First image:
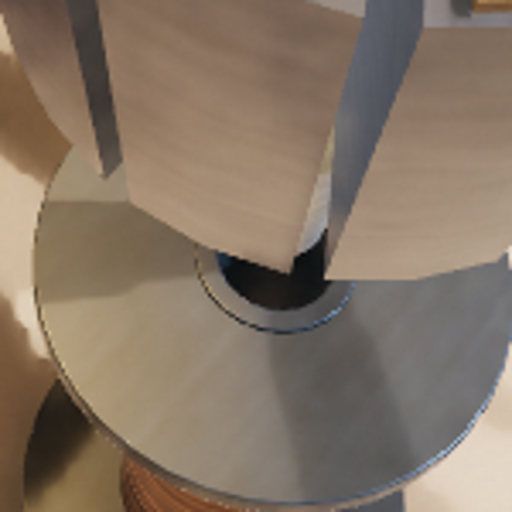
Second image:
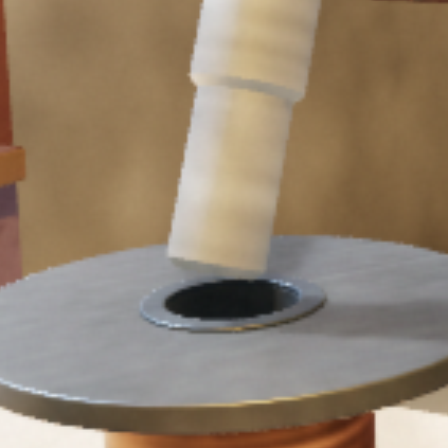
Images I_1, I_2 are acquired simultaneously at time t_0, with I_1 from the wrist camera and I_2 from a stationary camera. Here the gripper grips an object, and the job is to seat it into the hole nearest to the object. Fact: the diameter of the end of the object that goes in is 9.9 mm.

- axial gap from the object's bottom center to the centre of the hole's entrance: 3.4 mm

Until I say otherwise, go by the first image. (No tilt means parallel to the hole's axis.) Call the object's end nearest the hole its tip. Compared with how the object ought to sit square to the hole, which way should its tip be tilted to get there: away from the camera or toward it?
Toward it

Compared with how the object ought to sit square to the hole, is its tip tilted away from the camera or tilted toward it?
Away from the camera
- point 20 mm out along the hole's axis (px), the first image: [303, 152]
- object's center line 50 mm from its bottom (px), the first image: [315, 68]
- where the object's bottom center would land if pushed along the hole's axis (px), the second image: [216, 307]

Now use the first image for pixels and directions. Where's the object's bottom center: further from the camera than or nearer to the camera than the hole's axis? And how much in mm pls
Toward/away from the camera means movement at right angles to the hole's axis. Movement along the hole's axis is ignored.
further, 3.0 mm
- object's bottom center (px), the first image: [283, 213]
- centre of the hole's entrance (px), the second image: [232, 298]
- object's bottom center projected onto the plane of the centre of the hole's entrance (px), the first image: [278, 229]
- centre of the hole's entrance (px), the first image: [276, 253]
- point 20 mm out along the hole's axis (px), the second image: [222, 102]
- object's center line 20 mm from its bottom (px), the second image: [249, 76]
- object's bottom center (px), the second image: [214, 273]
